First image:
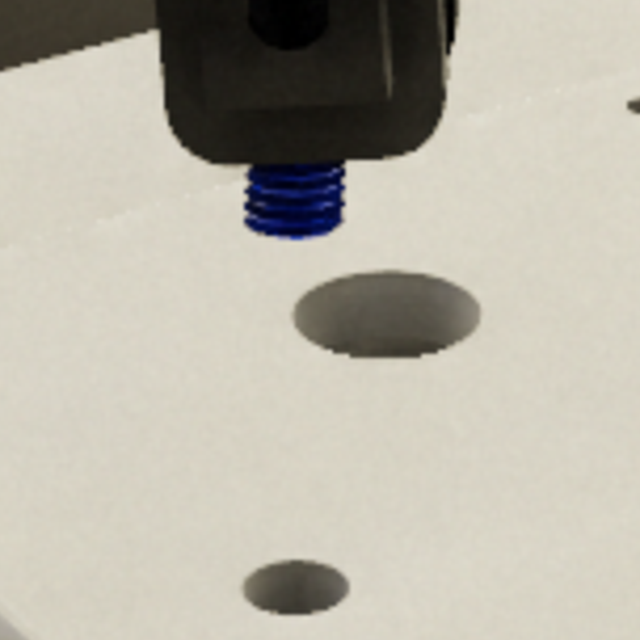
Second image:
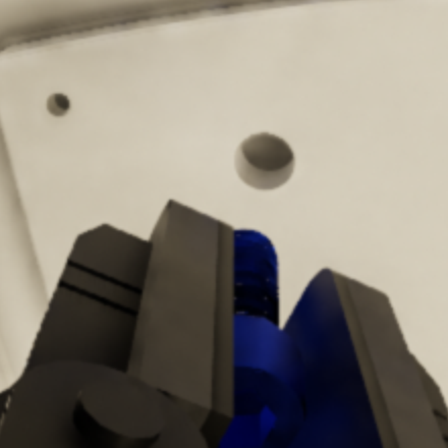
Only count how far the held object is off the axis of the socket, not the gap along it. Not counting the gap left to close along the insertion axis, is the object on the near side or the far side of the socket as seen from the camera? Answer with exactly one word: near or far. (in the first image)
far
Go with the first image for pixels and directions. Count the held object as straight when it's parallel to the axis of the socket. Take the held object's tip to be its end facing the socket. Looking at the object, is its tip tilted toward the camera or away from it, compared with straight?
toward
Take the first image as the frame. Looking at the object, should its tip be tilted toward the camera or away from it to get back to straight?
away
